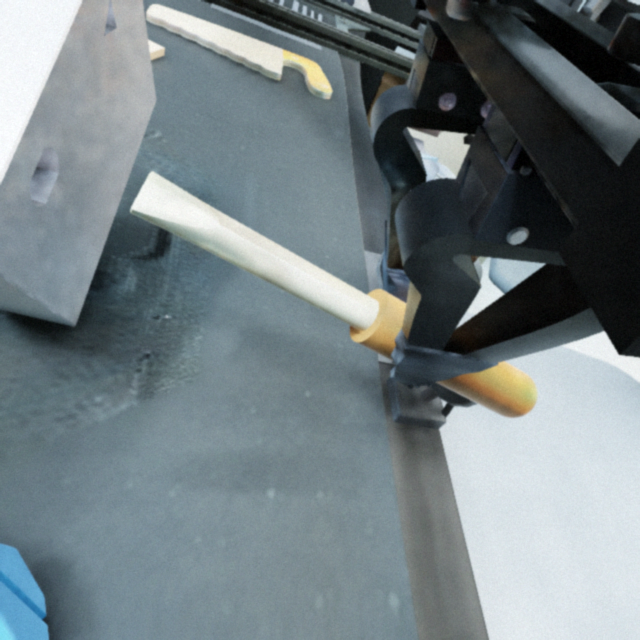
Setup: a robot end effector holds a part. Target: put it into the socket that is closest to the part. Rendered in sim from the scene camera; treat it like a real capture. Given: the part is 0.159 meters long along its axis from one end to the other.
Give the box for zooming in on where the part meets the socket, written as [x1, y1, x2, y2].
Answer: [0, 0, 350, 350]
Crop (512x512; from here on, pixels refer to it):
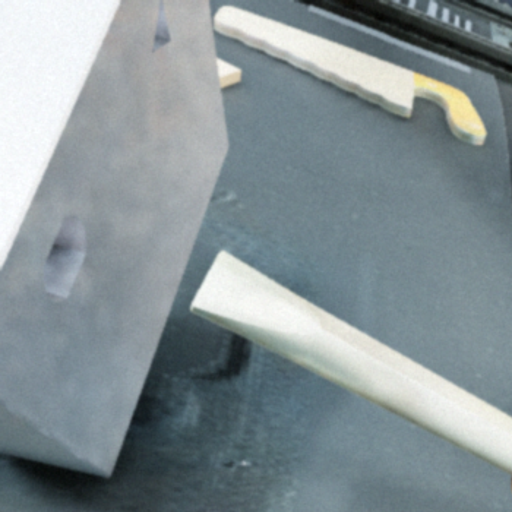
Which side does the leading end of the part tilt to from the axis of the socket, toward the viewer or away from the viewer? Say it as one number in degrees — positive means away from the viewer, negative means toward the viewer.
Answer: -10
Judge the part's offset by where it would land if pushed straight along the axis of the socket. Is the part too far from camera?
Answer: No
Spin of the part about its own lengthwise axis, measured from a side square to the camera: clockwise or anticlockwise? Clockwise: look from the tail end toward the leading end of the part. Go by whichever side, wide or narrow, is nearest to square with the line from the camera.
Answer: Clockwise
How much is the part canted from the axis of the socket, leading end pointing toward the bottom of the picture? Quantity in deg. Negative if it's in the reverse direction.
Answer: -13
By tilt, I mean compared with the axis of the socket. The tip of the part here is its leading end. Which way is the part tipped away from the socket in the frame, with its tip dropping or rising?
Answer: rising
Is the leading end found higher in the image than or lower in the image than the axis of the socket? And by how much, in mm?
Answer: 3.6 mm higher
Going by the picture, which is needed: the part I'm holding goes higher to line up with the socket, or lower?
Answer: lower
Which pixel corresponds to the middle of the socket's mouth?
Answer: [66, 259]
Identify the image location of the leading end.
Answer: [204, 279]
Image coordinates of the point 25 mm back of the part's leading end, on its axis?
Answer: [332, 349]
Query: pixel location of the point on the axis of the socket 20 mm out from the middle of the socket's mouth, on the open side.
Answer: [185, 294]
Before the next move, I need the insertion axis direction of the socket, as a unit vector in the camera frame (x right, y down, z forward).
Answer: [-0.94, -0.25, -0.21]
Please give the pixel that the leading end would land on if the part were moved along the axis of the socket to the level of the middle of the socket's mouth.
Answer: [62, 236]
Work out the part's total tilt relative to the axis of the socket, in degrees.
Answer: 16
